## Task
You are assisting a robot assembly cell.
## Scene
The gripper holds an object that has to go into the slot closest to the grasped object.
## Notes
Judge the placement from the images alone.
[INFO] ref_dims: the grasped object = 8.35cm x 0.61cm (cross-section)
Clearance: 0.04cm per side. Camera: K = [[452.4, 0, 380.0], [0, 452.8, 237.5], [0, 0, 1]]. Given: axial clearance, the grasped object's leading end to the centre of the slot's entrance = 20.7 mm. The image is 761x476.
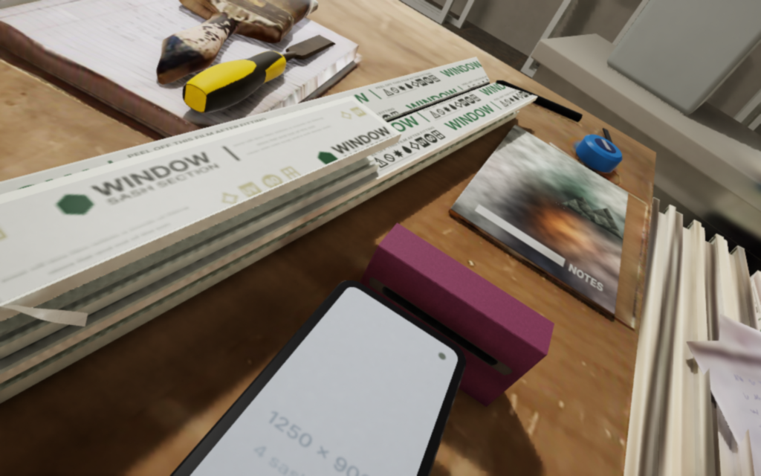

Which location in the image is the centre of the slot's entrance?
(438, 325)
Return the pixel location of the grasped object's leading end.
(405, 315)
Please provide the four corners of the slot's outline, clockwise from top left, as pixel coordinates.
(384, 285), (498, 361), (493, 367), (380, 291)
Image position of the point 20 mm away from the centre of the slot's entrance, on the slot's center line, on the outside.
(426, 347)
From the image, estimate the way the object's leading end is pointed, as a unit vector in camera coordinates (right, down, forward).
[0.37, -0.43, 0.82]
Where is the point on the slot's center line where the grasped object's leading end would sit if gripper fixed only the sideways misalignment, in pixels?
(426, 348)
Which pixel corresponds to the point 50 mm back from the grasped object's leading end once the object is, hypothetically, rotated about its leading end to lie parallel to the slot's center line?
(366, 379)
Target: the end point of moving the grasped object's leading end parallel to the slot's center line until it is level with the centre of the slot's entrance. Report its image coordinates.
(419, 294)
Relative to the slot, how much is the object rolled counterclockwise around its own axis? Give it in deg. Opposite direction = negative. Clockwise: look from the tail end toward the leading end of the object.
0
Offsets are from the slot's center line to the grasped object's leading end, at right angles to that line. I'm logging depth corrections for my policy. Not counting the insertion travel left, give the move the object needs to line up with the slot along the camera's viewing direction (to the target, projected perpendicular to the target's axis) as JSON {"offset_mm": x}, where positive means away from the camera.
{"offset_mm": 16}
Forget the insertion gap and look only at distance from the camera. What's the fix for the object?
Move it away from the camera.
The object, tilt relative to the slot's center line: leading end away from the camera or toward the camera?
away
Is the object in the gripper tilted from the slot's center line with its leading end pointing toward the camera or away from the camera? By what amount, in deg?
away, 7°
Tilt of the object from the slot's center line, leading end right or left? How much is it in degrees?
left, 2°
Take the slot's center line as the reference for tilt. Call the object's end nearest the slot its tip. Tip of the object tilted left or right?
Left
